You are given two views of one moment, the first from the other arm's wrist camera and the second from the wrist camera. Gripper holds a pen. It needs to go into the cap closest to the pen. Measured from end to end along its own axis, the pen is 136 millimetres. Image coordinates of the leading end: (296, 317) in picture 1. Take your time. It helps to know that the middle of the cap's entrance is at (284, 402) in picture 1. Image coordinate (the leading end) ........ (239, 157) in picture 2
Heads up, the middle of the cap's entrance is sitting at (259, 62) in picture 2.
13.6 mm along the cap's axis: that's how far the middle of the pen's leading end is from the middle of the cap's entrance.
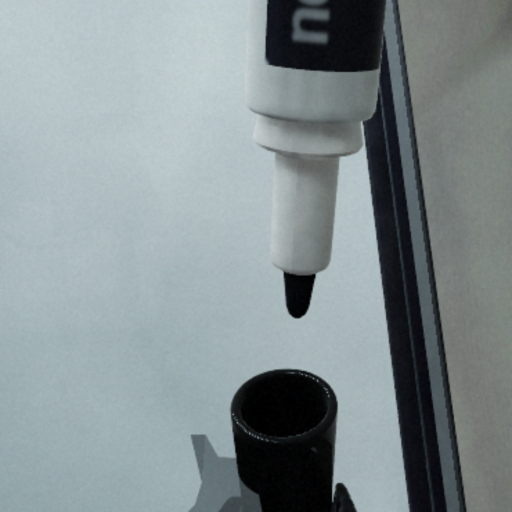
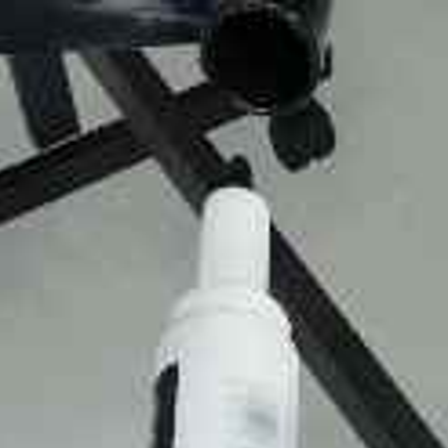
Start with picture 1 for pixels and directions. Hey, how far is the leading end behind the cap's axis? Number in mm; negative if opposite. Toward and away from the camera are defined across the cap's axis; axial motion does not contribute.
0
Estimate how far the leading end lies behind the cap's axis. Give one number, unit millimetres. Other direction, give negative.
0
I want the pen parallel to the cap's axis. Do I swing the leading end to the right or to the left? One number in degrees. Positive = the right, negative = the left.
4
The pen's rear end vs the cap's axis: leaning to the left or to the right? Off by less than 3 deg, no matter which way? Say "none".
right
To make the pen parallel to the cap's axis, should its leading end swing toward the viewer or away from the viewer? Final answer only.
away
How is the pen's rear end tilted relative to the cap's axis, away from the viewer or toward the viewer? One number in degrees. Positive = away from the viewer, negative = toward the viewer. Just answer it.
9
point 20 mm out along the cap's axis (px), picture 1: (281, 277)
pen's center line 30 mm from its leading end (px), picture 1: (312, 78)
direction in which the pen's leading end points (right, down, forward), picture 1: [-0.08, 0.94, 0.32]
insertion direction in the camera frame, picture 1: [-0.02, 0.88, 0.47]
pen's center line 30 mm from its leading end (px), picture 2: (226, 382)
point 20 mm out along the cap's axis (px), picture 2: (227, 183)
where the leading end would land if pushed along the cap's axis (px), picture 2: (261, 77)
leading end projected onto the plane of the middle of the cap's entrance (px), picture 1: (297, 399)
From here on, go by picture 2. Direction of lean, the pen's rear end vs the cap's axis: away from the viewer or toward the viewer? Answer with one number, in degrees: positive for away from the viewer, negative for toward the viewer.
3
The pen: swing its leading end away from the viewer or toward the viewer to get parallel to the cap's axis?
away
